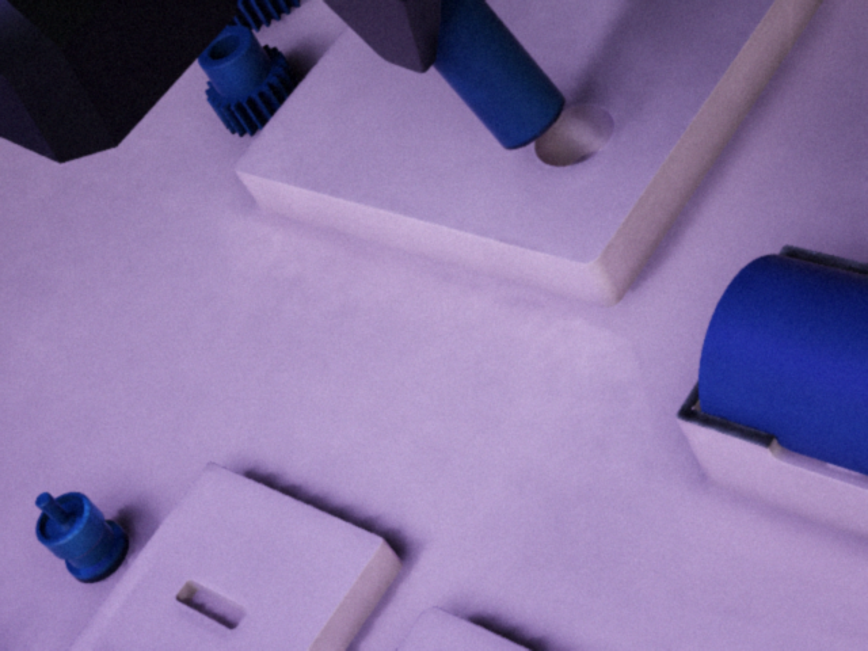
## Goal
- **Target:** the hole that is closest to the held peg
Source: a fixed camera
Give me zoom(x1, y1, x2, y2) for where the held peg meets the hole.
zoom(360, 0, 670, 310)
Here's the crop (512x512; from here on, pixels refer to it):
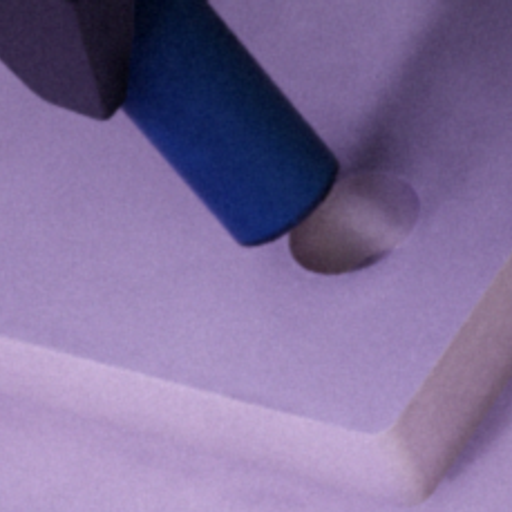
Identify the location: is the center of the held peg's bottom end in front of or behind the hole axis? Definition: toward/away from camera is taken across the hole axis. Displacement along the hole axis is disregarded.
in front
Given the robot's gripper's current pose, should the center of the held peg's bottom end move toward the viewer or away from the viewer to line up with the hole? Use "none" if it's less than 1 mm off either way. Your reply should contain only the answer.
away
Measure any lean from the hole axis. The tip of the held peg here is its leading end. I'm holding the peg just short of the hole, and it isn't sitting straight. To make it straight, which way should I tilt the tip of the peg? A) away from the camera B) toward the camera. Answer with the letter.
A
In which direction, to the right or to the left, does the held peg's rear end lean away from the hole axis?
left
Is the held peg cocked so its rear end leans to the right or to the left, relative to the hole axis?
left
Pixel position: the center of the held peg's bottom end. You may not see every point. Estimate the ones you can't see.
(288, 202)
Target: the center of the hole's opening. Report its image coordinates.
(353, 222)
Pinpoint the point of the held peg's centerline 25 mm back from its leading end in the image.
(161, 52)
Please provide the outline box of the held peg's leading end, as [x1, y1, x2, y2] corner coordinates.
[237, 156, 341, 249]
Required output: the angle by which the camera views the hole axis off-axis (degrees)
50°
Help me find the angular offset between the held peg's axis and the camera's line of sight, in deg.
68°
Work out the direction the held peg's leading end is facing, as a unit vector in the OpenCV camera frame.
[0.63, 0.65, 0.43]
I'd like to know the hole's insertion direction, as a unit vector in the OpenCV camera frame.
[0.39, 0.61, 0.69]
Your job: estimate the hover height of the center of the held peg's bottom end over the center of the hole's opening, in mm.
11.7 mm
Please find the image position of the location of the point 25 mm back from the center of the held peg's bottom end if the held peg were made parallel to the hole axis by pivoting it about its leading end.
(212, 52)
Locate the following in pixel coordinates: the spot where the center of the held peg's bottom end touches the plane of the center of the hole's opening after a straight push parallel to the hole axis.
(322, 268)
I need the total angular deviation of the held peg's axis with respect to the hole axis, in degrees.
20°
